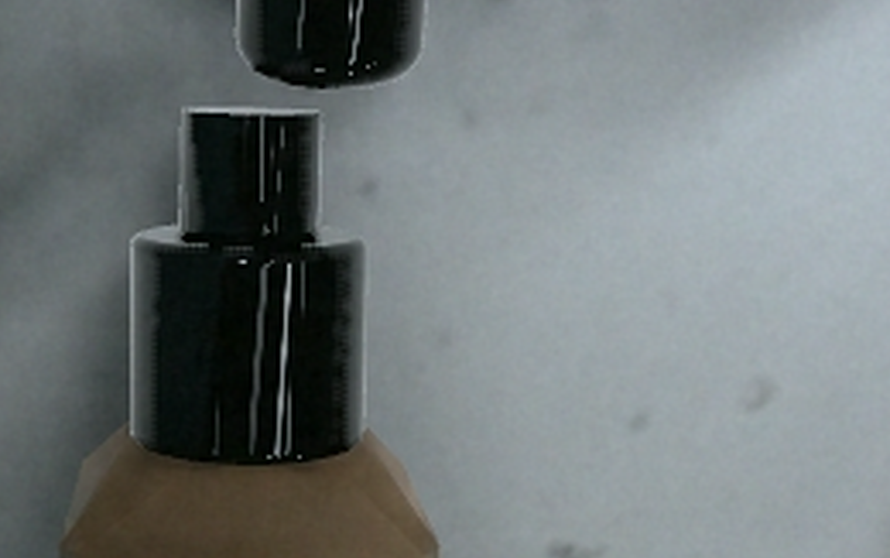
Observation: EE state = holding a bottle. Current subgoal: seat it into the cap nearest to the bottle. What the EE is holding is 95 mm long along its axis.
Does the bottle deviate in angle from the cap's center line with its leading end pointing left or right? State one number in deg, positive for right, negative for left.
-1

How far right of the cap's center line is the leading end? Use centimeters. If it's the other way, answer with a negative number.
-0.59

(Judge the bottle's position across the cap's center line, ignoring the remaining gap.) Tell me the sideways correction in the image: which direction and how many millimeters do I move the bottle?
Right, 5.9 mm

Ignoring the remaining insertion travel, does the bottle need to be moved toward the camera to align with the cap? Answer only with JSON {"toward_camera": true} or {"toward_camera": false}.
{"toward_camera": false}

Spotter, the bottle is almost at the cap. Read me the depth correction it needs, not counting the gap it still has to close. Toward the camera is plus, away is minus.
-1.7 mm

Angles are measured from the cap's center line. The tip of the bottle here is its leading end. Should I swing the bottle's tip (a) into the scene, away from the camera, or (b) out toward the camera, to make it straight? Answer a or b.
b

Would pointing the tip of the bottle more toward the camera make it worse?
No

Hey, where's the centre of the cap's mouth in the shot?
(327, 68)

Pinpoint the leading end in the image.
(251, 110)

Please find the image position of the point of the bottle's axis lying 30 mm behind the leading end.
(247, 476)

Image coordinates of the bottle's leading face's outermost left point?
(180, 109)

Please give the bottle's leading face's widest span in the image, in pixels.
142 px

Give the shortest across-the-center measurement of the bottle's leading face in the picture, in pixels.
7 px

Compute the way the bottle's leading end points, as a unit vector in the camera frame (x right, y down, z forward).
[0.01, -1.00, -0.10]

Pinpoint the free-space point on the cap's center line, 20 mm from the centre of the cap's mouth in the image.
(316, 296)

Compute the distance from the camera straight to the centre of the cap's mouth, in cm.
13.6 cm

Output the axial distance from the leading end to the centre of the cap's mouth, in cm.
0.32 cm

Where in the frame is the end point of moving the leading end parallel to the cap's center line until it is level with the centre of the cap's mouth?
(252, 71)
